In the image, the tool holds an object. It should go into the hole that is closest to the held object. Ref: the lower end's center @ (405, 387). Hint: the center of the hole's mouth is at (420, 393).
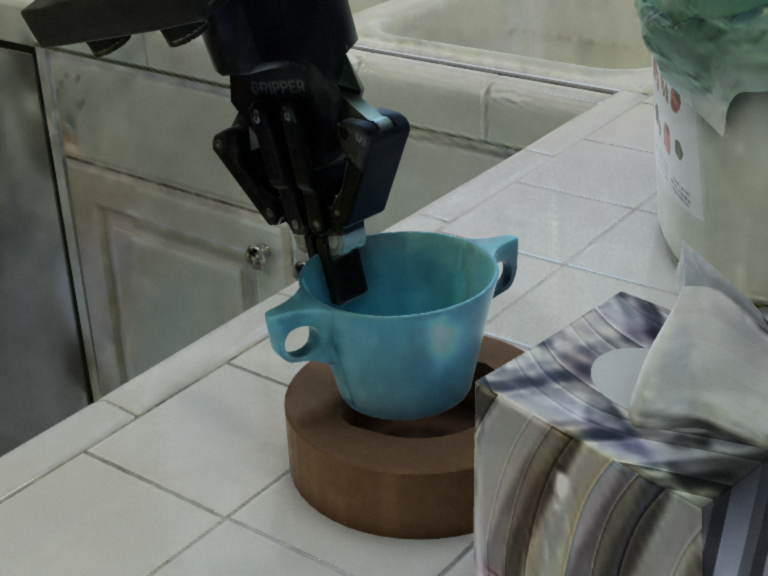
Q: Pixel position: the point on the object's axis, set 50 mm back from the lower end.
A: (400, 300)
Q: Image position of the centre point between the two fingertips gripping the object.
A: (344, 297)
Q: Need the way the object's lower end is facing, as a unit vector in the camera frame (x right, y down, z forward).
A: [0.05, 0.89, 0.44]
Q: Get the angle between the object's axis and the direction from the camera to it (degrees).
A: 59°
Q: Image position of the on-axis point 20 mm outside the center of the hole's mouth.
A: (419, 359)
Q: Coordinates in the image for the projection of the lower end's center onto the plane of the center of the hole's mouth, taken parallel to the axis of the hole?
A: (405, 392)
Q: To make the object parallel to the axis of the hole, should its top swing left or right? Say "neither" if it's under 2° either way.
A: neither
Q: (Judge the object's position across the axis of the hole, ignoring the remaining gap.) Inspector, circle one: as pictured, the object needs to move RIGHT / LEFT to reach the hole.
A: Right
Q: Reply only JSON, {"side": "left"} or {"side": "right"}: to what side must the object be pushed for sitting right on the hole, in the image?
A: {"side": "right"}
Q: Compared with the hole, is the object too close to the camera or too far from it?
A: Too far
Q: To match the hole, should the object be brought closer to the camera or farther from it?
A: Closer
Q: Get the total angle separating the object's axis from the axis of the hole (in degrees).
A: 1°
